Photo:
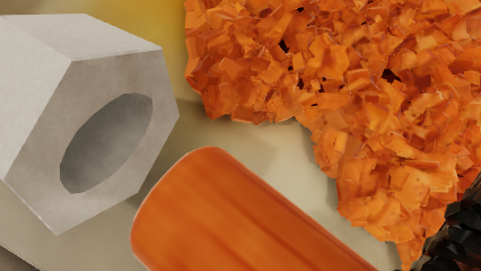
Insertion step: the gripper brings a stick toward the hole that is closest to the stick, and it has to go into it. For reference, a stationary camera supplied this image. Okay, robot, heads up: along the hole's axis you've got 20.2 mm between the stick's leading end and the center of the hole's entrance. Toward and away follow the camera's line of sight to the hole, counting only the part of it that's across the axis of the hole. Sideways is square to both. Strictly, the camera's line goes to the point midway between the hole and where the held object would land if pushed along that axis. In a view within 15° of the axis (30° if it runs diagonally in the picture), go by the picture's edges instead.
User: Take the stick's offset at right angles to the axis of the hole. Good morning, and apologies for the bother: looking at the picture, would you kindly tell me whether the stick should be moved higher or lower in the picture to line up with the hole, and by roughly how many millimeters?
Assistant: Higher, by 1 mm

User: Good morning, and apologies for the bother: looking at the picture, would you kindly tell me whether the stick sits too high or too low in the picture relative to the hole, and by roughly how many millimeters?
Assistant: Too low, by 1 mm

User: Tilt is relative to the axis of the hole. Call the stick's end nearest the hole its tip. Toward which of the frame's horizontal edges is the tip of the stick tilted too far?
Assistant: Toward the top edge

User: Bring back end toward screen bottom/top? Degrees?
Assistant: Toward screen top, 2.2°

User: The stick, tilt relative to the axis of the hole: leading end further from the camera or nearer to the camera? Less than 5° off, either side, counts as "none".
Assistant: nearer
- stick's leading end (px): [166, 186]
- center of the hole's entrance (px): [111, 140]
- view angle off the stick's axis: 70.2°
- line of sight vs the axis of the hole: 50.7°
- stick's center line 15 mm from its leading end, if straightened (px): [224, 232]
